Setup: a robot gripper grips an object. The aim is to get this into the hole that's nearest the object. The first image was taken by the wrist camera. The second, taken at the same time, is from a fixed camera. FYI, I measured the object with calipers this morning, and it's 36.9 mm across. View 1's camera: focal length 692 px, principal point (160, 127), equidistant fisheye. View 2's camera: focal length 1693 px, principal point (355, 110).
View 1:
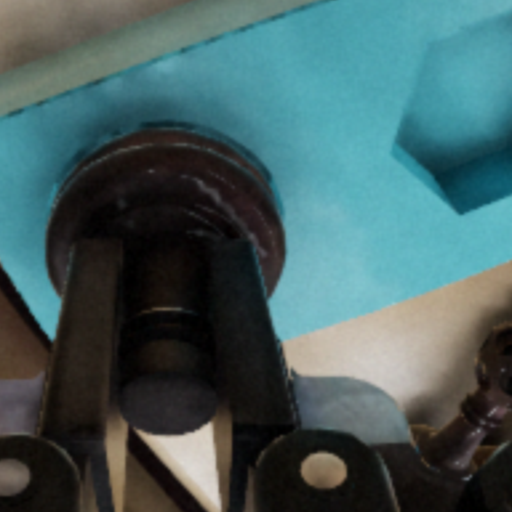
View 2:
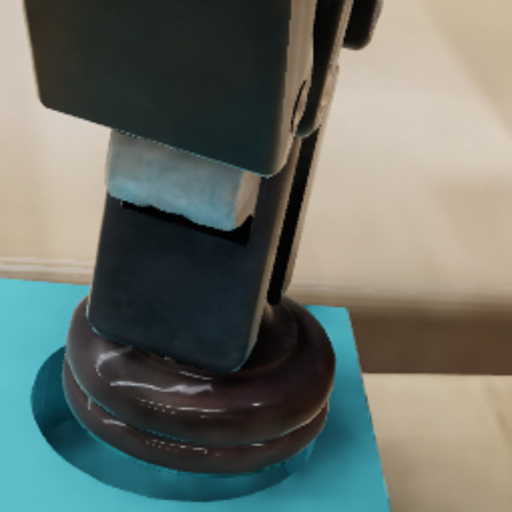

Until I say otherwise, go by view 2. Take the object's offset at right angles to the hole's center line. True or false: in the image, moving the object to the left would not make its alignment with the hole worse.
True
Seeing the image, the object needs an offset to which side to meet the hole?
The left
